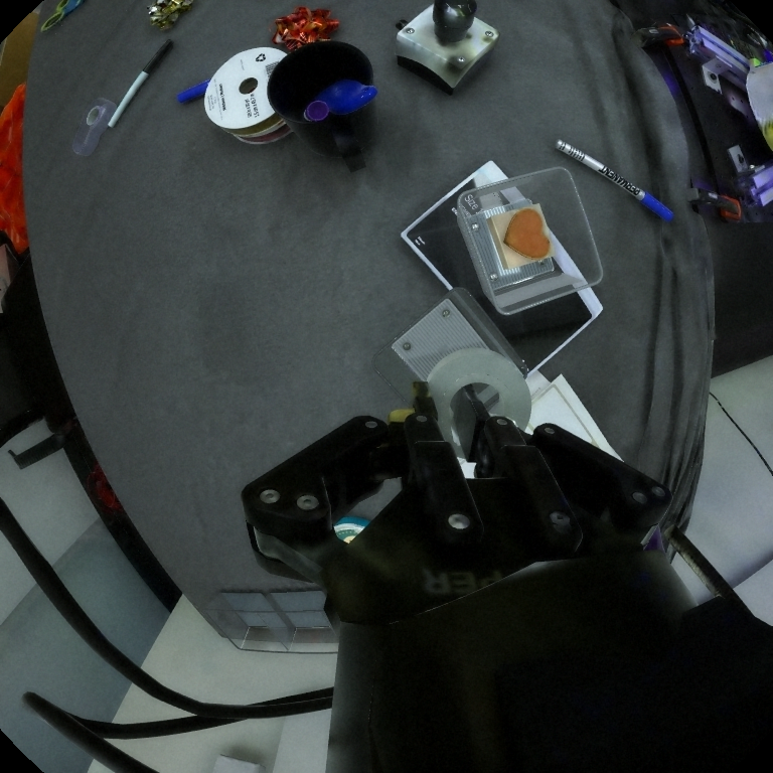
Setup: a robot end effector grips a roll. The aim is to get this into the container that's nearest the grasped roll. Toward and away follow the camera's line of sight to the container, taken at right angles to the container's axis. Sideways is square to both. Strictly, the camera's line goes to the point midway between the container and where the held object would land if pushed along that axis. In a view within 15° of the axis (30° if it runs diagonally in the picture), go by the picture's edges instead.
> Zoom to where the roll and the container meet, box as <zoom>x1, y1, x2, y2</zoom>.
<zoom>280, 170, 590, 480</zoom>
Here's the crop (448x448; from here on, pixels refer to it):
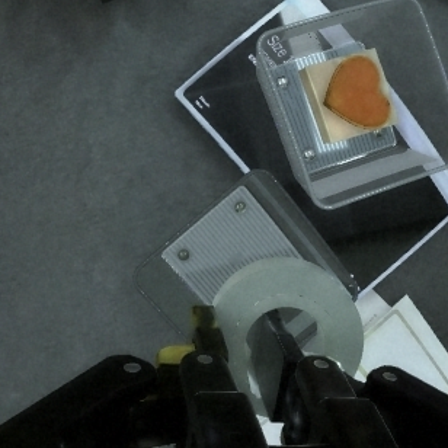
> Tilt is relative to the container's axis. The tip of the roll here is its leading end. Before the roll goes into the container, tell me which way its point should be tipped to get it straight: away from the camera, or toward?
Toward
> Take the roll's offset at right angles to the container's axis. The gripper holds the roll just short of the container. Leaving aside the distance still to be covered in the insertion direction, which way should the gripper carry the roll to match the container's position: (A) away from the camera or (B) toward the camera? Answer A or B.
A
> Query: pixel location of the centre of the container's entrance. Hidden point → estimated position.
(249, 286)
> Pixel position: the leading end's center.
(280, 329)
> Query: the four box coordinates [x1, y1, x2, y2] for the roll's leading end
[207, 256, 352, 396]
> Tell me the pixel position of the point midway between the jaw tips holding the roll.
(232, 334)
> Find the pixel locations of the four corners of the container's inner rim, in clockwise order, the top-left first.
(130, 278), (261, 166), (360, 295), (236, 393)
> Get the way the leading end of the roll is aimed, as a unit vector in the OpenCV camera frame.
[0.15, -0.27, 0.95]
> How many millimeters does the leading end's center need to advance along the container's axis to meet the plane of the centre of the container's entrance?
Hard to tell at this size: roughly 85 to 115 mm. A closer look would help.
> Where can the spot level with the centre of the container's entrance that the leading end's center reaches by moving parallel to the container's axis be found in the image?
(245, 265)
